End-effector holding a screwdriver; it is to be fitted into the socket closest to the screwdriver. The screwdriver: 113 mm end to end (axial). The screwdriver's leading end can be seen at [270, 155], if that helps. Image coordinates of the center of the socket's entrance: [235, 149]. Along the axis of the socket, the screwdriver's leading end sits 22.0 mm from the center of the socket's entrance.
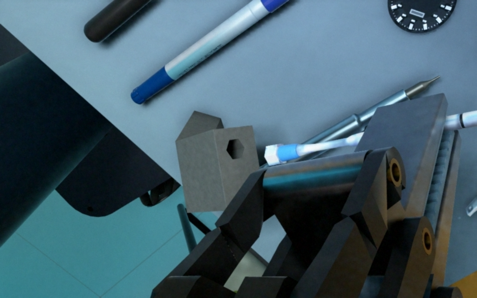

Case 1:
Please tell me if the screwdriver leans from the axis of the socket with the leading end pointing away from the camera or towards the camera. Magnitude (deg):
towards, 16 degrees
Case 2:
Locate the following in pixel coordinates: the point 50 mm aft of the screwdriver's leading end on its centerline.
[381, 135]
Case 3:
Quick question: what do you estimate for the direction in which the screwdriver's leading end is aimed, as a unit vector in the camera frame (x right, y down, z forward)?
[-0.77, 0.16, 0.62]
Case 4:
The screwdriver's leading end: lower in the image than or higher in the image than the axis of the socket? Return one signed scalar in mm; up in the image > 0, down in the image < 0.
-6
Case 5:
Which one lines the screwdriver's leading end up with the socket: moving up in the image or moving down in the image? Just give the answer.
up
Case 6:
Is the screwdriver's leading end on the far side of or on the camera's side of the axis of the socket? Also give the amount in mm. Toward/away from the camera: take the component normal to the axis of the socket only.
far side, 2 mm
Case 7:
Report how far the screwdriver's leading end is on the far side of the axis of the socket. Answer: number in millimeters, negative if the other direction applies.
+2
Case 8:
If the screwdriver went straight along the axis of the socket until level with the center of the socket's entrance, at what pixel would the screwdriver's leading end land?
[241, 161]
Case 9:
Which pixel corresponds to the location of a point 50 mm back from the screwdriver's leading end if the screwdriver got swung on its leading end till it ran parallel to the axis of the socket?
[360, 137]
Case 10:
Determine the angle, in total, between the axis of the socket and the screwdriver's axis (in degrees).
16 degrees
